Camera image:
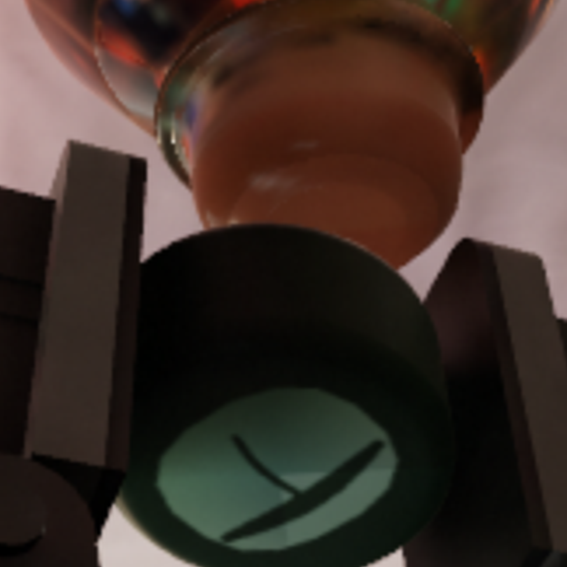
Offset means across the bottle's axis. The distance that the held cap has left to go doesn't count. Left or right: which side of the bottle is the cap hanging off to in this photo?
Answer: left
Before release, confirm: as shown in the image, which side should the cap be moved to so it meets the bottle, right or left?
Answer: Right
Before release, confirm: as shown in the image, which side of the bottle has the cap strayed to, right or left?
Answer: Left
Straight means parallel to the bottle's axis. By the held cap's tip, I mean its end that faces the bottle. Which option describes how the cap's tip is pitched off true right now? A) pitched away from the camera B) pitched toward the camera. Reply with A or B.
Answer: A
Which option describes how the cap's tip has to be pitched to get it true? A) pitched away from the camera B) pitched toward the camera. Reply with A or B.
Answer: B
